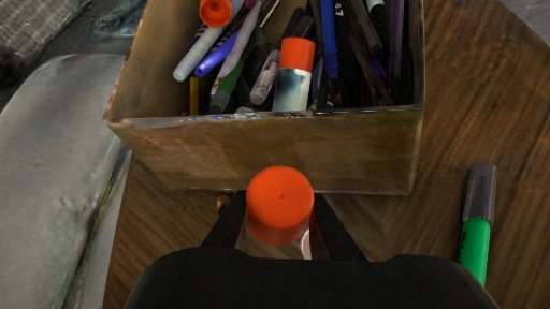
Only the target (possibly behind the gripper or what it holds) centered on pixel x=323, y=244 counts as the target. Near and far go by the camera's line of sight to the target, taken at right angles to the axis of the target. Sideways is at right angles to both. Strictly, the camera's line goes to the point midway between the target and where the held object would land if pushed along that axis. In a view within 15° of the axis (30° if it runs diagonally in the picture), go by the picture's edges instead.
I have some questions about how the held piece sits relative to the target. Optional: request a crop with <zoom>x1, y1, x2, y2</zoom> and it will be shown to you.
<zoom>210, 140, 370, 300</zoom>
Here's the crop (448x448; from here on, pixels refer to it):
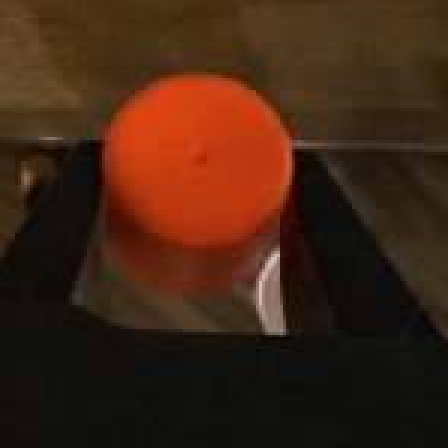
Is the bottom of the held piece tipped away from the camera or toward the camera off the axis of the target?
Away
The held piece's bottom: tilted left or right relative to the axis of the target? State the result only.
Left
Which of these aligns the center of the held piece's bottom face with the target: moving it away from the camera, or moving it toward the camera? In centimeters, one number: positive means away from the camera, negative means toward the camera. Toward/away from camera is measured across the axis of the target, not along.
-0.81
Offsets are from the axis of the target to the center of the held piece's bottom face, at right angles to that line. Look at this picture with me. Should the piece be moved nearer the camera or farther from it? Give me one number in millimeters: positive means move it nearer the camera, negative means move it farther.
+8.1 mm
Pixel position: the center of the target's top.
(318, 292)
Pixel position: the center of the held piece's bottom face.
(189, 211)
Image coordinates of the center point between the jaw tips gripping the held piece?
(192, 169)
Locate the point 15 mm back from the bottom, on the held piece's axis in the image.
(195, 176)
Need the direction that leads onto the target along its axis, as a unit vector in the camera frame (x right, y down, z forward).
[0.21, 0.48, 0.85]
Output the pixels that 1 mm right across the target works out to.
5.7
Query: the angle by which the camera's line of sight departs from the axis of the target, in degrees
18 degrees
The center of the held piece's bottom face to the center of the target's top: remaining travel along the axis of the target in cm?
3.71 cm
